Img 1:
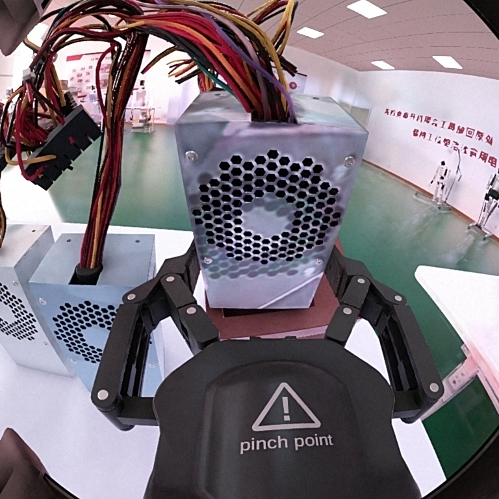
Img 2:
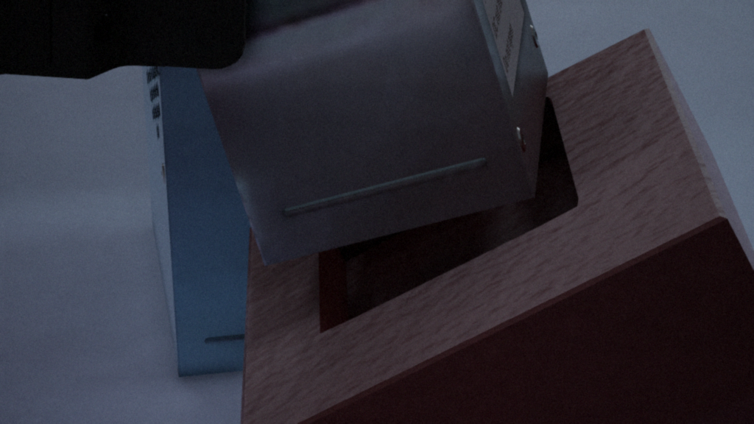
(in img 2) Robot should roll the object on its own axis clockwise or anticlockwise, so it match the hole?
anticlockwise
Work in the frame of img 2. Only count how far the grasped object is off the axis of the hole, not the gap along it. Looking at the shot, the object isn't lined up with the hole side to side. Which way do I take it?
Right
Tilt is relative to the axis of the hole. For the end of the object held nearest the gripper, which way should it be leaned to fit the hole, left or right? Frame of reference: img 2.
left
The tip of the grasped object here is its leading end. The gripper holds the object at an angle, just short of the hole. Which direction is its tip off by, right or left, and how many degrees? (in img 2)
Left, 10 degrees
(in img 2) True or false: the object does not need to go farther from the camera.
True
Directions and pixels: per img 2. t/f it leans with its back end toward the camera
true
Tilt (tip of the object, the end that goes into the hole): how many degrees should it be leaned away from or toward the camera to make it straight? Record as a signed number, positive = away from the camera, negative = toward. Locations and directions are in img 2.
-2°
